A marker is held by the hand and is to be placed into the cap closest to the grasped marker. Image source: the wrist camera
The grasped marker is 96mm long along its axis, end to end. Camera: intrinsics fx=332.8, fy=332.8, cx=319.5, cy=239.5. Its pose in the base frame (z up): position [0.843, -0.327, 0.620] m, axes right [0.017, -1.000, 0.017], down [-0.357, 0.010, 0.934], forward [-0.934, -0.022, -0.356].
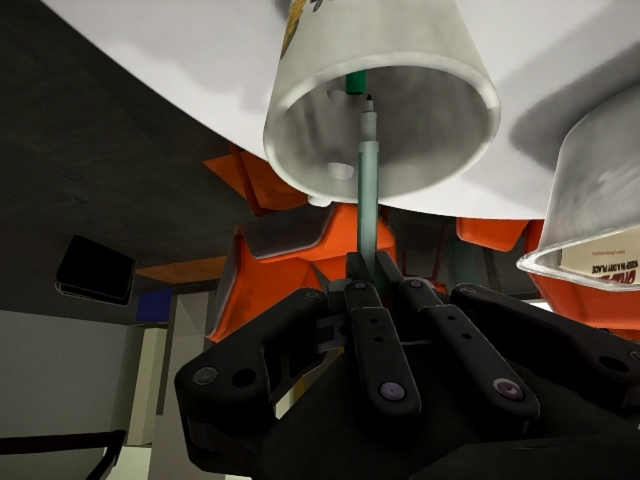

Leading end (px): (369, 94)
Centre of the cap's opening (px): (355, 93)
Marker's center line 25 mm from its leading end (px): (368, 149)
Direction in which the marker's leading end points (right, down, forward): [-0.01, -0.98, -0.20]
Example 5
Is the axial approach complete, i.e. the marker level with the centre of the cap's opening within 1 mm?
No
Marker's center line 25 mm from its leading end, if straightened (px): (368, 149)
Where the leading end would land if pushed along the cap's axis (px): (369, 88)
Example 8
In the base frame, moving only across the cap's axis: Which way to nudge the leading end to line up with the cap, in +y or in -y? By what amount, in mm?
5.2 mm +y
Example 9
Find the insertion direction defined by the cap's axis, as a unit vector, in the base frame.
[0.54, 0.00, -0.84]
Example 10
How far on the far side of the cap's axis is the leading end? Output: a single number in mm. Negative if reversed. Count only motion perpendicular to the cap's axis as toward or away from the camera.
-9.3
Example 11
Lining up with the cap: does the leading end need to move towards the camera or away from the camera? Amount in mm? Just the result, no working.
9.3 mm away
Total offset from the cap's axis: 11.4 mm
